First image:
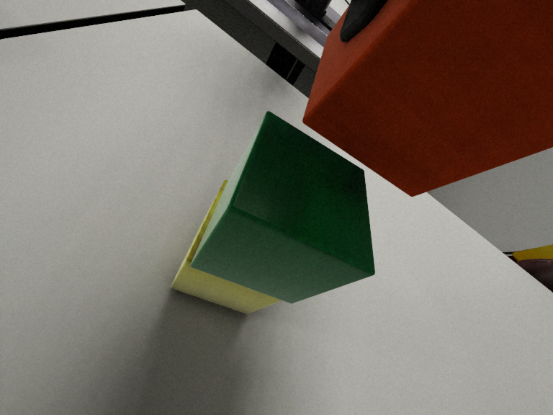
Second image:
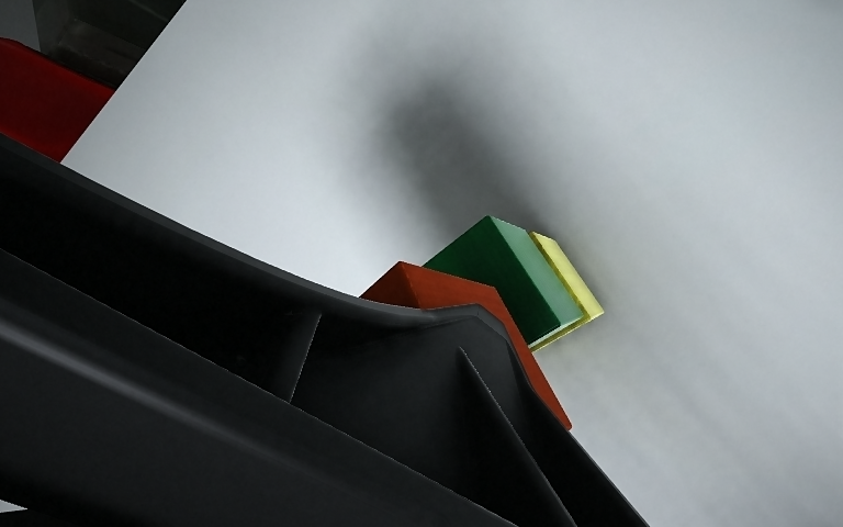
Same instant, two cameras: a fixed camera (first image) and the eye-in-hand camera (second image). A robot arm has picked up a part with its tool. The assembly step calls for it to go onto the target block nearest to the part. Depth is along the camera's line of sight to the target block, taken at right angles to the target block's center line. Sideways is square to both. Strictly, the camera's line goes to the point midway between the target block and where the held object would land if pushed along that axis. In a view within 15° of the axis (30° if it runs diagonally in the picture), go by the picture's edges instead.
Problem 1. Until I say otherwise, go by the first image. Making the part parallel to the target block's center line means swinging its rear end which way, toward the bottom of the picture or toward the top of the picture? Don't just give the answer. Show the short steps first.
Leading end at (367, 114)
30 mm back along its center line: (456, 42)
If it were straight, that would be at (448, 30)
The difference has a component of 14.6 px toward the bottom of the picture
At about 3.63 px/mm, that's 14.6 / 3.63 = 4.0 mm
Its rear end leans asin(4.0 / 30) = 8° that way, so its leading end points toward the top of the picture
So: Up
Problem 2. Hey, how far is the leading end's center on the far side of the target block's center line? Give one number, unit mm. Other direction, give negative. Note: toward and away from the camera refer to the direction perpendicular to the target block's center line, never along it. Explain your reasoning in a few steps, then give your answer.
The first image: leading end at (367, 114), target block at (316, 183)
The second image: leading end at (473, 386), target block at (470, 302)
Let g be the gap along the axis, d the offset away from the first image's camera, and s the offset downward in the first image
s ≈ -4.6 mm
In the first image it looks 31.1 mm out along the axis: 0.82 g + 0.58 d + 0.02 s = 31.1
In the second image it looks 28.7 mm across the axis (down is positive): 1.0 d + 0.03 s = 28.7
Solving: g = 17.6 mm, d = 28.8 mm
So: +28.8
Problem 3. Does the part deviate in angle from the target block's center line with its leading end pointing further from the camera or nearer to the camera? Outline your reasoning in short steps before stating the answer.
If it were straight, the part would be seen about 73° from end-on
It's seen about 64° from end-on
Its rear end leans 73 - 64 = 9° nearer to the camera, so its leading end points further from the camera
So: Further
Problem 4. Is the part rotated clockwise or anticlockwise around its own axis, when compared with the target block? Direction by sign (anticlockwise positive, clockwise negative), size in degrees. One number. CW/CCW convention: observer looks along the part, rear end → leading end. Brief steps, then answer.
Across its leading end, its midline runs from (315, 73) to (410, 148)
Matched to the target block, that would run from (315, 72) to (410, 149)
So it's rolled about 1° anticlockwise
So: +1
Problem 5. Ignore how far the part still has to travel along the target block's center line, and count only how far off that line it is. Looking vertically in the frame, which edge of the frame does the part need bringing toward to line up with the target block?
The bottom edge
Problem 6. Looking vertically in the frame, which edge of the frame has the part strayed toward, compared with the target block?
The top edge
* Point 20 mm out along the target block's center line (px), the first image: (359, 142)
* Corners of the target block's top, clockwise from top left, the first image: (267, 108), (365, 169), (377, 276), (227, 207)
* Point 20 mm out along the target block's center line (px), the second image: (447, 304)
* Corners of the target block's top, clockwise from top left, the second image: (397, 283), (487, 212), (562, 325), (454, 389)
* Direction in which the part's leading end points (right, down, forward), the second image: [0.63, 0.18, 0.76]
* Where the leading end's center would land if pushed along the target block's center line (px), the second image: (491, 376)
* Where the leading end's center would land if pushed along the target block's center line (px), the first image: (335, 147)
